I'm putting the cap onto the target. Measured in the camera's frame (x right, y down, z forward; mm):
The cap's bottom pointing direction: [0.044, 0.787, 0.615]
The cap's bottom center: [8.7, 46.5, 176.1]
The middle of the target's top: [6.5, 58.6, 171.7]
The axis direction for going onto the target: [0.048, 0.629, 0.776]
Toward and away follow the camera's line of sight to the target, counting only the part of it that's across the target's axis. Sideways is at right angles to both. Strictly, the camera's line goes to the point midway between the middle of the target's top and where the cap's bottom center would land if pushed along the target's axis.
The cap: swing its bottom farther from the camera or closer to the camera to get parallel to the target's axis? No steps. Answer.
farther
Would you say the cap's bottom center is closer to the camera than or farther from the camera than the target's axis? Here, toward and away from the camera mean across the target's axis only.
farther
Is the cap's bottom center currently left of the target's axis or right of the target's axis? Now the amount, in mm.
right, 2 mm
